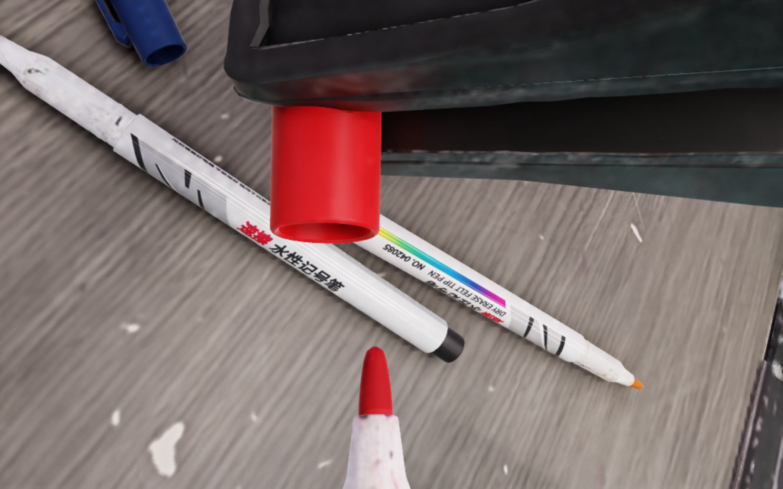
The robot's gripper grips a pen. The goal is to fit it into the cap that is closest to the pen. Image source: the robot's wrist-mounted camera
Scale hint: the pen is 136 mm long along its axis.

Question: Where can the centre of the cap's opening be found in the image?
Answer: (325, 233)
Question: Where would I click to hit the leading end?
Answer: (375, 347)
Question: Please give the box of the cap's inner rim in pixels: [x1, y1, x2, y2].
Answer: [278, 223, 370, 242]
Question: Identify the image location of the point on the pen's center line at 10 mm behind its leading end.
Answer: (376, 448)
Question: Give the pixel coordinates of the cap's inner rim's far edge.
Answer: (327, 242)
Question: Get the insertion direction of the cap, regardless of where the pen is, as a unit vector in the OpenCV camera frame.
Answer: [-0.01, -0.98, 0.19]
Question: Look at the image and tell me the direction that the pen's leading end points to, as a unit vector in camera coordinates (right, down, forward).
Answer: [-0.02, -0.92, 0.40]
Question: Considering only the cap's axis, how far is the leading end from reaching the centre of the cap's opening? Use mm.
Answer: 11.0 mm
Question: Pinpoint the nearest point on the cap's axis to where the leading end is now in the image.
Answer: (323, 346)
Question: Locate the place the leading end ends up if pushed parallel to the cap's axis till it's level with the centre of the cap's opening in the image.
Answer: (375, 243)
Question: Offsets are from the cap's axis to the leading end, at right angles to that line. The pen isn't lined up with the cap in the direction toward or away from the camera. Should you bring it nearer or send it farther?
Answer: Nearer
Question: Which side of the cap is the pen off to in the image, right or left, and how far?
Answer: Right, 5.2 mm
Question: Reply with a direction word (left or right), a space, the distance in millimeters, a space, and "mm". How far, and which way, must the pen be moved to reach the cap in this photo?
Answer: left 5.2 mm
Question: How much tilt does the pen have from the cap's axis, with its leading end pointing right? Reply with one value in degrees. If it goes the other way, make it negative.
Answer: 0
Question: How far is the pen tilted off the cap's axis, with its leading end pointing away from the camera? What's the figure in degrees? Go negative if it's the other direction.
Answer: 13
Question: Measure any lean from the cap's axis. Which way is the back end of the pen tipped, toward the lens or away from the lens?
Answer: Toward the lens
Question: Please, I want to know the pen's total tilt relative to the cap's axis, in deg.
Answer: 13
